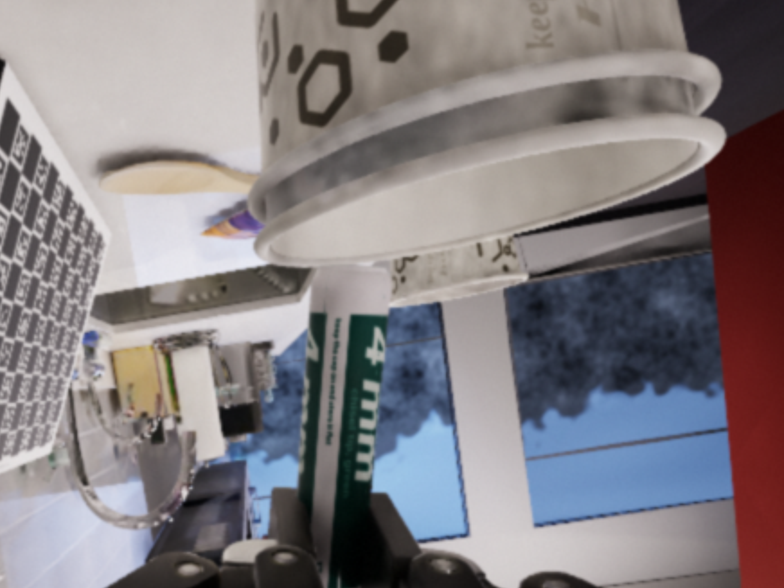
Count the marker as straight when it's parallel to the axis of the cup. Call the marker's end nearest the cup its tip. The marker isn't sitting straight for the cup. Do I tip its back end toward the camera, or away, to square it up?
Toward
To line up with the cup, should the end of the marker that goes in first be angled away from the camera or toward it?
away
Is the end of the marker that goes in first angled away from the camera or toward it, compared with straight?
toward
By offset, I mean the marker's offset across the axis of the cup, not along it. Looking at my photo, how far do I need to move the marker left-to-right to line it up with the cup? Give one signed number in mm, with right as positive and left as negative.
+24 mm
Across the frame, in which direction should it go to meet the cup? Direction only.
right
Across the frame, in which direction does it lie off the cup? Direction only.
left
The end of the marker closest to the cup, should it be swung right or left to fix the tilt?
It should be swung left.
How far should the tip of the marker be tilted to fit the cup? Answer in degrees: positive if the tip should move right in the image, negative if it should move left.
-13°
